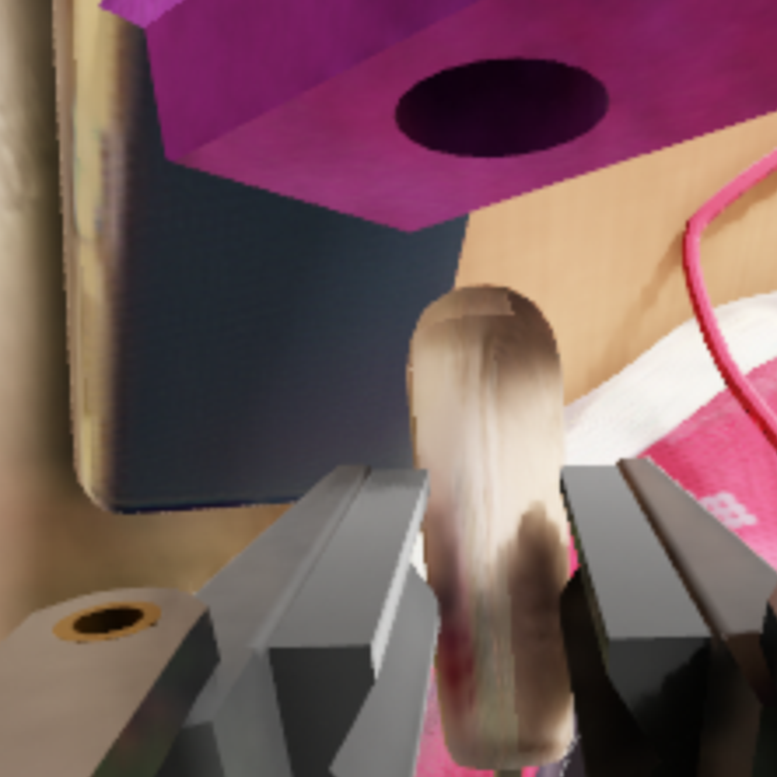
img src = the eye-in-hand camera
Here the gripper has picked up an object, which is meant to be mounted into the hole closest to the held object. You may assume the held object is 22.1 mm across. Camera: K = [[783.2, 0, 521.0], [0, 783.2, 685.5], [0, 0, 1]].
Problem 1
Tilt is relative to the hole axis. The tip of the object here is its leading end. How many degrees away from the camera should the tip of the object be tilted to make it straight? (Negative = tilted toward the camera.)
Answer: -7°

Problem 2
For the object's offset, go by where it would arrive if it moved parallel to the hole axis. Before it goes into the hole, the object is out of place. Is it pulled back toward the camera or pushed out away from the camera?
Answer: Pushed out

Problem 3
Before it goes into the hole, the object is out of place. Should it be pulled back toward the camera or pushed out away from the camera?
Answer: Pulled back

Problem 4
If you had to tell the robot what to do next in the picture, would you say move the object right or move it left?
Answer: I'd say move it right.

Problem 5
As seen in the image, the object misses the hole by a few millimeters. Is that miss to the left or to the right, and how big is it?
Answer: To the left, 4.7 mm

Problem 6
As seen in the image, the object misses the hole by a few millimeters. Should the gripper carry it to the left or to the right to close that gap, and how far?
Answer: To the right, 4.7 mm
